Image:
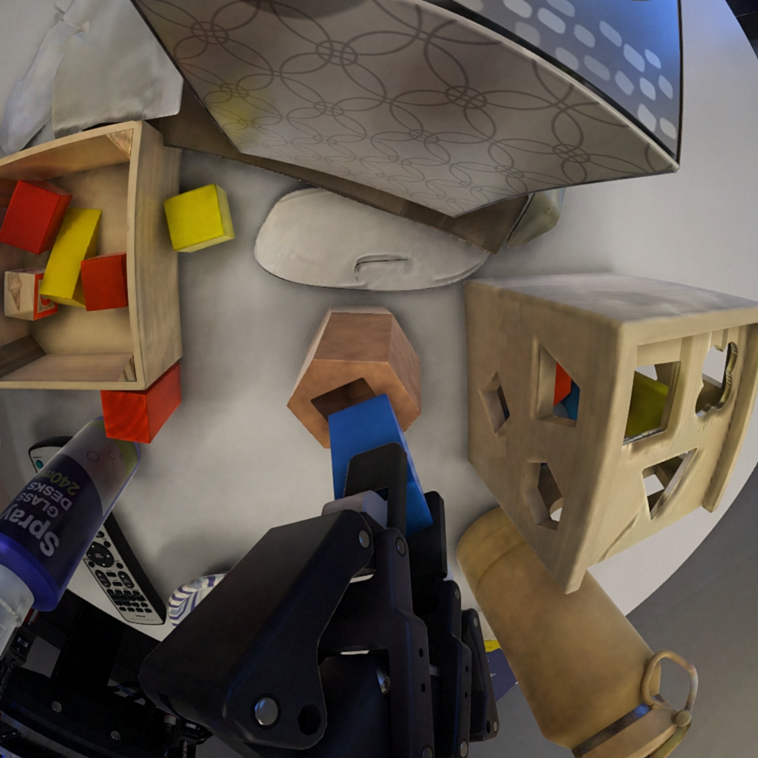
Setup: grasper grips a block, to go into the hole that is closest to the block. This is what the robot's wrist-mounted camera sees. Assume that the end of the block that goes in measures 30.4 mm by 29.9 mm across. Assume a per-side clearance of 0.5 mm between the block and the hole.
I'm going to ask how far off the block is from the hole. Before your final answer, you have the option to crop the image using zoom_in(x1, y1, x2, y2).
zoom_in(260, 300, 490, 530)
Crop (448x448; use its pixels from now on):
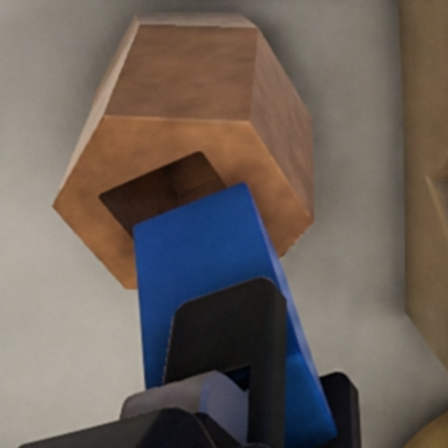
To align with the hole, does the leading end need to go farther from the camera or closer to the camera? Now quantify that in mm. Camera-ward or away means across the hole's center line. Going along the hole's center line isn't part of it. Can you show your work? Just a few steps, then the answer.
Leading end at (209, 246), hole at (179, 216)
Gap along the axis ≈ 4.4 mm
Pushed straight in, it lands at (210, 234)
Its miss has a component of 12.9 px farther from the camera
Scale that way ≈ 2.88 px/mm
Offset = 12.9 / 2.88 = 4.5 mm
Final answer: Closer, 4.5 mm
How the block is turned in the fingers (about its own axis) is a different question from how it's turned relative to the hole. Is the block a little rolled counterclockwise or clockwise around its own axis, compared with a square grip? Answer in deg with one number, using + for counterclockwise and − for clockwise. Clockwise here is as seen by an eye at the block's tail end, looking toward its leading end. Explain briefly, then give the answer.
Across its leading end, its midline runs from (154, 266) to (264, 224)
Square in the fingers, that would run from (160, 274) to (260, 217)
So it's rolled about 10° clockwise
Final answer: -10
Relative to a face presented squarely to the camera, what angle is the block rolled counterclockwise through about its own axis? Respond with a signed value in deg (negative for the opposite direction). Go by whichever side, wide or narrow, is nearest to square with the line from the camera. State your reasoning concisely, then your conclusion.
Across its leading end, its midline runs from (154, 266) to (264, 224)
Square to the camera, that would run from (151, 257) to (267, 234)
So it's rolled about 12° counterclockwise
Final answer: 12
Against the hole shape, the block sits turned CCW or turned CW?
CW
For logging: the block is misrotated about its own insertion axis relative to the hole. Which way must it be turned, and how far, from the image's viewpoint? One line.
counterclockwise 10 degrees
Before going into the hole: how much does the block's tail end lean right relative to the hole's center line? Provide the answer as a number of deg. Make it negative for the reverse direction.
11
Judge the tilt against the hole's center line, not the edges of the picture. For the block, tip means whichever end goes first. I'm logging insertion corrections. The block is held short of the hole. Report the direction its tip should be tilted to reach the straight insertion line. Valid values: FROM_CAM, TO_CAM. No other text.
TO_CAM
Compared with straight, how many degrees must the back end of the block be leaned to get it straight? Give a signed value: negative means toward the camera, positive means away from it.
+9°
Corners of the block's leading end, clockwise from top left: (130, 223), (245, 179), (282, 266), (177, 306)
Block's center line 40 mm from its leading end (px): (231, 358)
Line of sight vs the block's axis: 37 deg
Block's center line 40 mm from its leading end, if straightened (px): (191, 374)
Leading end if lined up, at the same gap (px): (177, 227)
